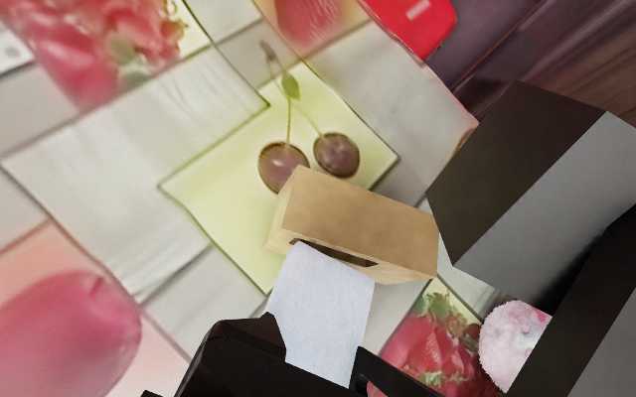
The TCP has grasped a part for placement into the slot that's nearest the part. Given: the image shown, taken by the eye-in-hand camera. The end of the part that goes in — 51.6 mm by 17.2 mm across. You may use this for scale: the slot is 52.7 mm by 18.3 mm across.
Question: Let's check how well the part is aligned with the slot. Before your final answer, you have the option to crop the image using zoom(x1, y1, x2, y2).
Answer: zoom(210, 177, 430, 397)
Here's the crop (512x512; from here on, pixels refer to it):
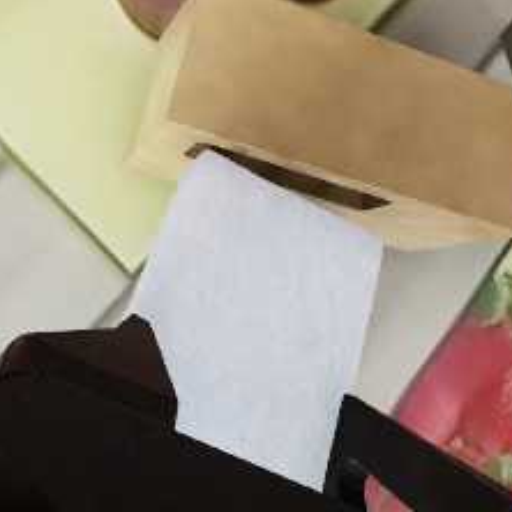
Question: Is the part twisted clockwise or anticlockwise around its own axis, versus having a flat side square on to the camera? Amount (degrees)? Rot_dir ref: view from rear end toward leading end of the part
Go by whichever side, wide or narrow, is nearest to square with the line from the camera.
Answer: Clockwise, 20 degrees
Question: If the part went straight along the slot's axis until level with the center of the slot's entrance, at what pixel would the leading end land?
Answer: (289, 178)
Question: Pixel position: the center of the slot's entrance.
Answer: (287, 178)
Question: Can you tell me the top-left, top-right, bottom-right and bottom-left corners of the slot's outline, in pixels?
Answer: (180, 155), (199, 140), (396, 202), (362, 211)
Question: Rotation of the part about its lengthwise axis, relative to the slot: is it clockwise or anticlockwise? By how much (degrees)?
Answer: Clockwise, 2 degrees
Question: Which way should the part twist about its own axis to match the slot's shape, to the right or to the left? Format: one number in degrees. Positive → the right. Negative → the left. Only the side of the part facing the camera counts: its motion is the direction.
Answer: -2
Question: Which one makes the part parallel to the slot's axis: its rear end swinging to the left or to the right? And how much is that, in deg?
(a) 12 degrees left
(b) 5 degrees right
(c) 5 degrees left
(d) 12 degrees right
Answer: b
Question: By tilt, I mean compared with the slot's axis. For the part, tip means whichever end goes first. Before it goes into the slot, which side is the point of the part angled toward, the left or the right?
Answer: It's angled toward the right.
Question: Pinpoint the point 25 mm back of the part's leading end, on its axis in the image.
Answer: (255, 298)
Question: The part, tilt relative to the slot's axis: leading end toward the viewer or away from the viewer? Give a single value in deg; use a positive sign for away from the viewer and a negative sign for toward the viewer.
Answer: 13
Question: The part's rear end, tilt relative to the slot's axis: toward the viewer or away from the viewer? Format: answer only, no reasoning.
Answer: Toward
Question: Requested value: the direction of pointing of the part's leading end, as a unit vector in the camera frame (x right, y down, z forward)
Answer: [0.30, -0.75, 0.58]
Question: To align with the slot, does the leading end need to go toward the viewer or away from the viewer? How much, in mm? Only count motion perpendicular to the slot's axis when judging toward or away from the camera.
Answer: Unclear from this view: somewhere between 1 mm toward and 9 mm away. A closer look or another angle would help.
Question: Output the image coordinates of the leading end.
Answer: (285, 202)
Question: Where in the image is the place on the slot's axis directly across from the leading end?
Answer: (282, 202)
